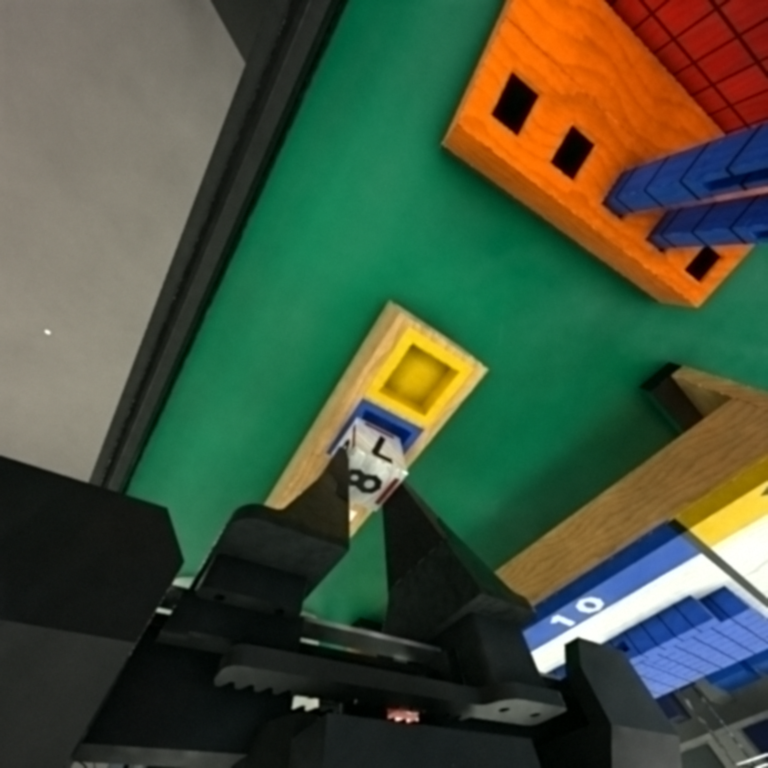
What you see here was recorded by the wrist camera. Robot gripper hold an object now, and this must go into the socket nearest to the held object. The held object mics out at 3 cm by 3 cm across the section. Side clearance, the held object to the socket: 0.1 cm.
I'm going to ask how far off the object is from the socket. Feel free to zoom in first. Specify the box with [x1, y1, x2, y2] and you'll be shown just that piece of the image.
[300, 380, 440, 520]
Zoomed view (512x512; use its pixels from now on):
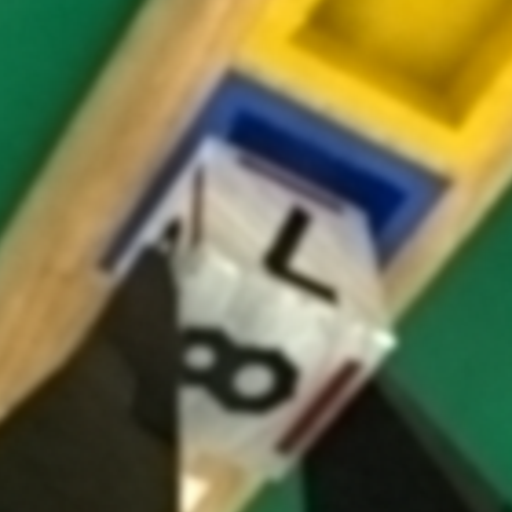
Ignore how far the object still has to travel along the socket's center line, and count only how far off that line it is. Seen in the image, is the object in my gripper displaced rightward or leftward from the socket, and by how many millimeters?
Leftward, 5.8 mm
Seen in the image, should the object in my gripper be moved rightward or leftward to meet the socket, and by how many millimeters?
Rightward, 5.8 mm
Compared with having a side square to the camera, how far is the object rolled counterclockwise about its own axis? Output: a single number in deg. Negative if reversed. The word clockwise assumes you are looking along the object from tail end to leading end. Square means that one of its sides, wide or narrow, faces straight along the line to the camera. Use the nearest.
-33.1
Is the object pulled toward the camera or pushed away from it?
pushed
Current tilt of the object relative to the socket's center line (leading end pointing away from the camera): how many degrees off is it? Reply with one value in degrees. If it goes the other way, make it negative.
0.9
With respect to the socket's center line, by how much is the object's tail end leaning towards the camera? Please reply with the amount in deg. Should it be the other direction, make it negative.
0.9
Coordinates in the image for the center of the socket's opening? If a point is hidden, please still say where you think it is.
[274, 224]
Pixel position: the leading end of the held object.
[240, 240]
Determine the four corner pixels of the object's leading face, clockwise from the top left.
[209, 133], [365, 213], [268, 336], [116, 268]
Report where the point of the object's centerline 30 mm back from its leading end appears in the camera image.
[244, 377]
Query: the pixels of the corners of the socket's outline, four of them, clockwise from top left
[240, 110], [408, 192], [304, 325], [141, 256]
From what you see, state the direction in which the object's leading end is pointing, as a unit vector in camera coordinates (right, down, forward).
[-0.08, -0.40, 0.91]
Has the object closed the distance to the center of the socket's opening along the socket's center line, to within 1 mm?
yes
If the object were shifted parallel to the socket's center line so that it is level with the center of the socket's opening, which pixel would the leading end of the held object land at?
[240, 237]
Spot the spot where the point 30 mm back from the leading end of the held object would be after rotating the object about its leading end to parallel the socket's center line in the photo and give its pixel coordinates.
[247, 379]
